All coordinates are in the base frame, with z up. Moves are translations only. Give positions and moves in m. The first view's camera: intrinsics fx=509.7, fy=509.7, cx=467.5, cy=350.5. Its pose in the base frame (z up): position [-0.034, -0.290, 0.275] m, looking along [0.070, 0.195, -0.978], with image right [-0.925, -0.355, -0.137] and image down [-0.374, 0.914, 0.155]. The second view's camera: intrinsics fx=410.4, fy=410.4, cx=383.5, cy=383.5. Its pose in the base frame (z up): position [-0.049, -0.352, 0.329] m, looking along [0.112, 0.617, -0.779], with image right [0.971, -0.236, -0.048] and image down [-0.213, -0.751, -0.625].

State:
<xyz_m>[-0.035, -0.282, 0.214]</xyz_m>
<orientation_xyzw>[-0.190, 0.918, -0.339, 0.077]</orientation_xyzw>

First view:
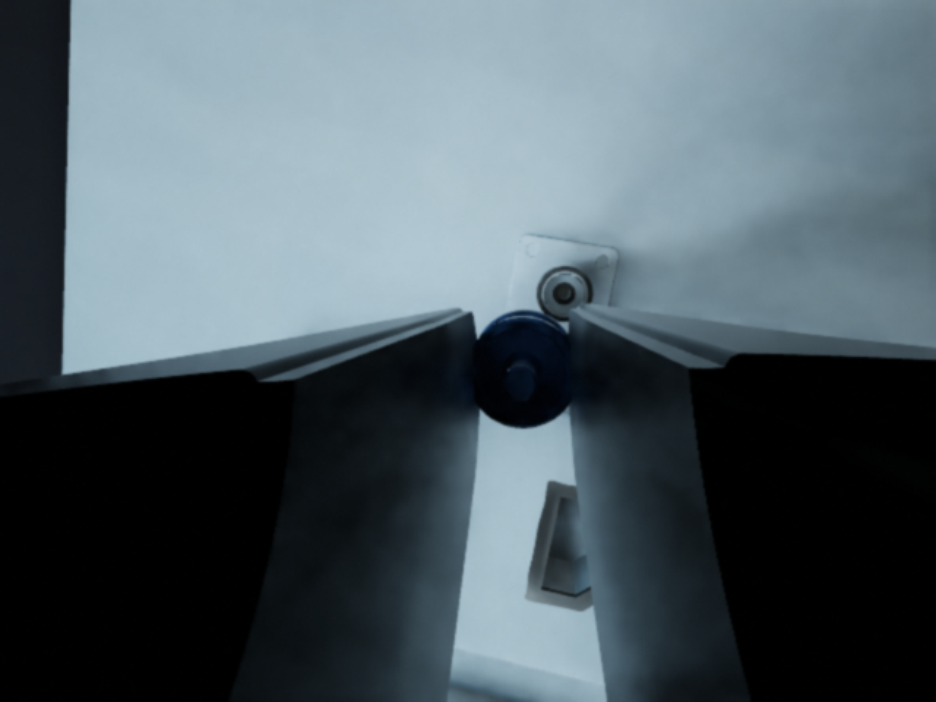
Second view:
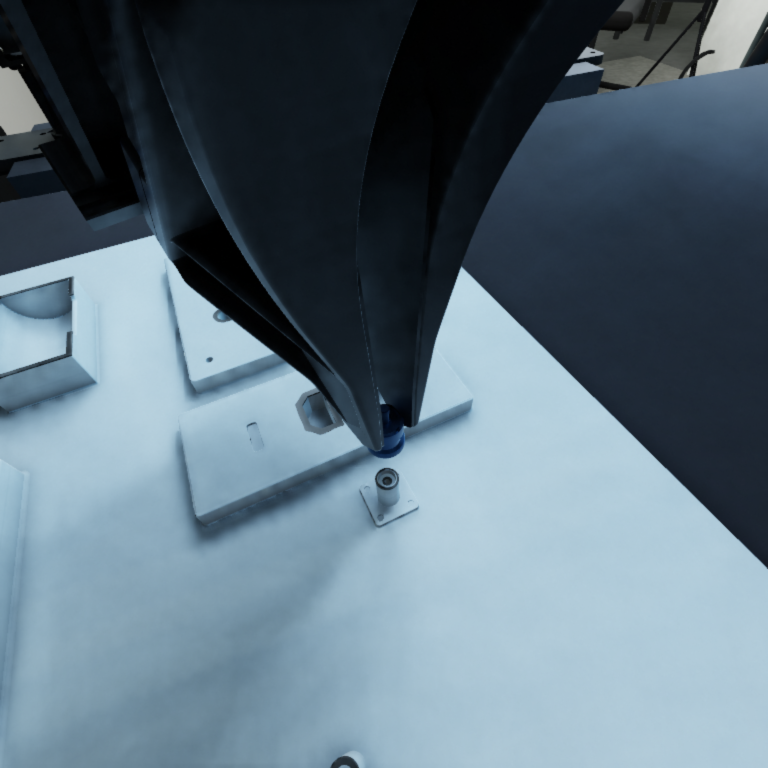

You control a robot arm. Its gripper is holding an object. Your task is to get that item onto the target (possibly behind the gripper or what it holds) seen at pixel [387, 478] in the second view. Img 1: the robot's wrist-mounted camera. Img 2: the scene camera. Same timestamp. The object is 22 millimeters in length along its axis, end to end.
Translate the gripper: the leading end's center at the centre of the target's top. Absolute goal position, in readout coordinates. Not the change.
[-0.037, -0.292, 0.206]
